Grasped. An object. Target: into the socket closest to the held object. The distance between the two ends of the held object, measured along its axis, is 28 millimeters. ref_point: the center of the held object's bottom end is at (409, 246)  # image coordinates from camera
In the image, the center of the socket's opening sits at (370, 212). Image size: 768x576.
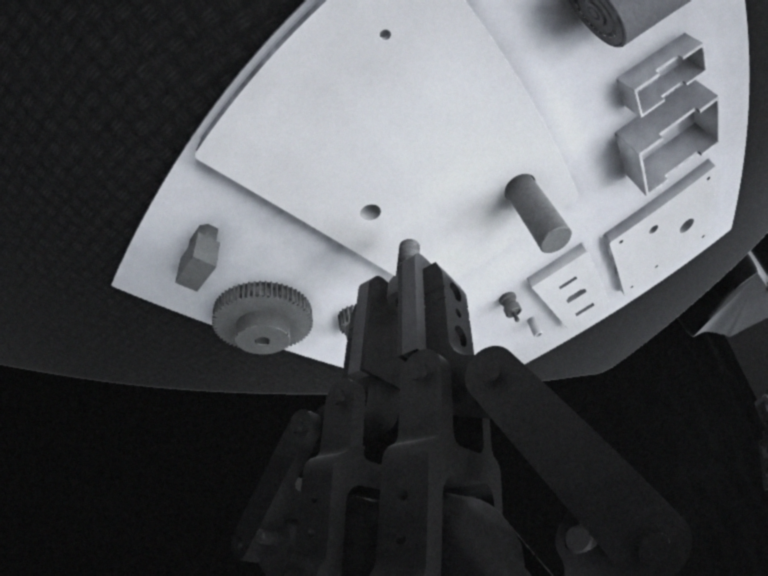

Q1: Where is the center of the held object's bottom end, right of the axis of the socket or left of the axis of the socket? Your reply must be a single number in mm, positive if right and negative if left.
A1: 11.3
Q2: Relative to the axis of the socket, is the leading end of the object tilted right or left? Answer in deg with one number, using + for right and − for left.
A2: 16
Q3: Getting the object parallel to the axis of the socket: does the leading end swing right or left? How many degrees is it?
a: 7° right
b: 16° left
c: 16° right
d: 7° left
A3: b
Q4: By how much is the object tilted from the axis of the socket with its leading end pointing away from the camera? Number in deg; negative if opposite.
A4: 7
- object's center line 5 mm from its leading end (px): (408, 255)
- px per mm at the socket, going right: 2.3
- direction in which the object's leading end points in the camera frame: [0.11, -0.76, 0.64]
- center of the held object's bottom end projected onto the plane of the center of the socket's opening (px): (395, 205)
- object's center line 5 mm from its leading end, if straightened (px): (412, 255)
